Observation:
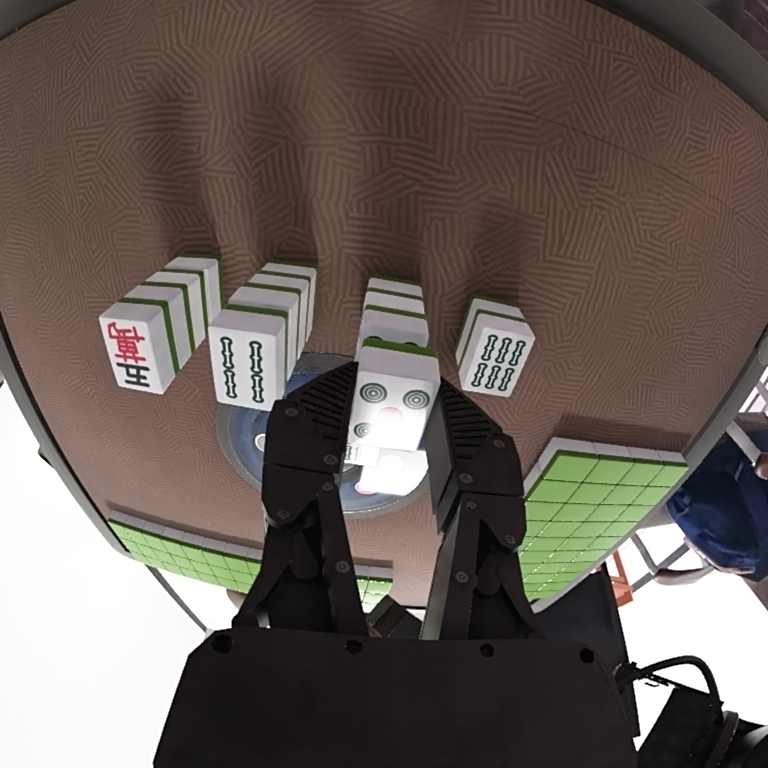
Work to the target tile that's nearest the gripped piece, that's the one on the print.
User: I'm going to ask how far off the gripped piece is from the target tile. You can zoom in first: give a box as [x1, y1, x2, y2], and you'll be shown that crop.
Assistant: [280, 270, 480, 470]
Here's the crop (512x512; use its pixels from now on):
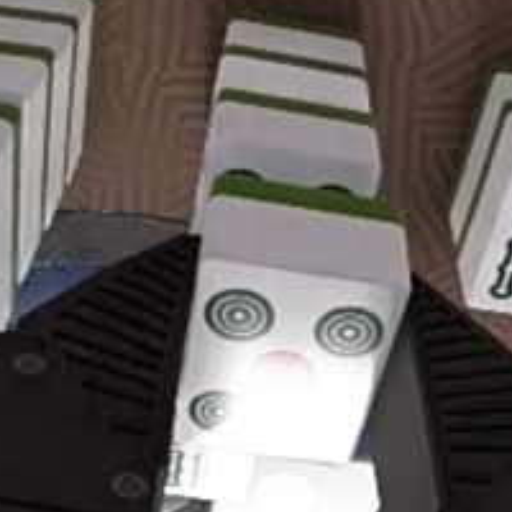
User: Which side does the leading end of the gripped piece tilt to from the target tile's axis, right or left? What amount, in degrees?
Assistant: right, 1°
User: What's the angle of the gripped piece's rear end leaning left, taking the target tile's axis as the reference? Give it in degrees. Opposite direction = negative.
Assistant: 1
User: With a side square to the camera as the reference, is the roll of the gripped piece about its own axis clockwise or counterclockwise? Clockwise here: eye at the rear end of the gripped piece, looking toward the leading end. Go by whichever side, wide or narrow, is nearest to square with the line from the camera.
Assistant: clockwise
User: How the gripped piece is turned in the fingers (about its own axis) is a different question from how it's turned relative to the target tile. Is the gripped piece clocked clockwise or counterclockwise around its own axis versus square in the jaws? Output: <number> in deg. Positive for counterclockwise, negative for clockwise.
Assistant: 1
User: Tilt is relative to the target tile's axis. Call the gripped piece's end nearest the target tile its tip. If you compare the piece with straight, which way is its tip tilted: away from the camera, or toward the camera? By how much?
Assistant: Toward the camera, 3 degrees
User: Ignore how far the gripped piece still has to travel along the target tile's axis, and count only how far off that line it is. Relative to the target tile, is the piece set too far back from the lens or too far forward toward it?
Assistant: Too far forward toward the lens, 2.9 mm.
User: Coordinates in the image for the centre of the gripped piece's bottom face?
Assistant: [287, 285]
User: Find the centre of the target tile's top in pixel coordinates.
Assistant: [275, 250]
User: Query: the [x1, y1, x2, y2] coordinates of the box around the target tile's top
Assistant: [178, 135, 384, 350]
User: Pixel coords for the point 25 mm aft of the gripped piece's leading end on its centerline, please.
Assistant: [282, 375]
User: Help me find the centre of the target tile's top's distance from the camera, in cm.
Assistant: 20.6 cm
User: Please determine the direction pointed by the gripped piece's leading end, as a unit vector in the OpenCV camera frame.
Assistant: [0.05, -0.65, 0.76]
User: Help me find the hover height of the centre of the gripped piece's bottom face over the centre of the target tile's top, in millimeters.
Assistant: 16.0 mm
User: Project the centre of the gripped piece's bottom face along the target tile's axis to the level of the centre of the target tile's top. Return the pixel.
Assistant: [289, 240]
